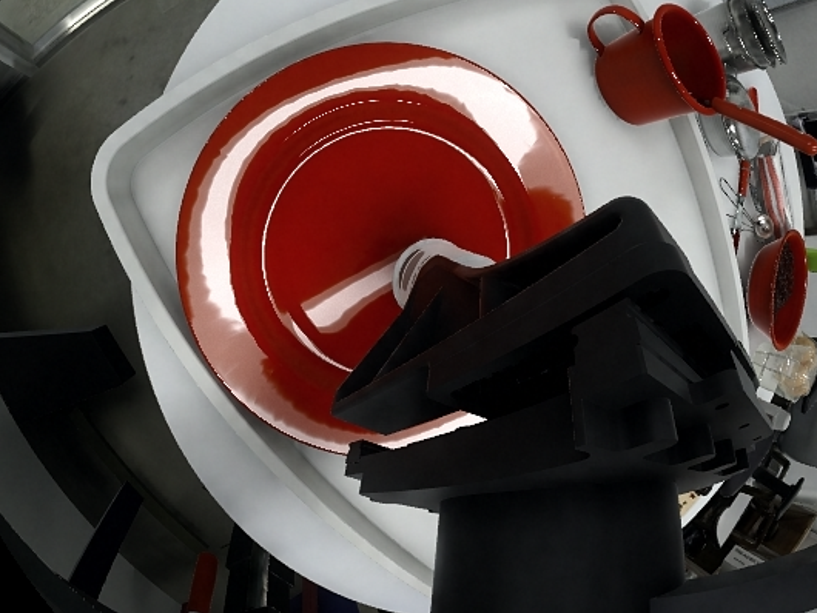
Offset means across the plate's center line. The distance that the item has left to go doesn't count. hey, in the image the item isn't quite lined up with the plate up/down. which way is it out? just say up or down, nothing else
down
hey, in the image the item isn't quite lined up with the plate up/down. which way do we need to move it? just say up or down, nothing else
up
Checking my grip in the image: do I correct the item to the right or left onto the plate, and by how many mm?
Left, 20.0 mm
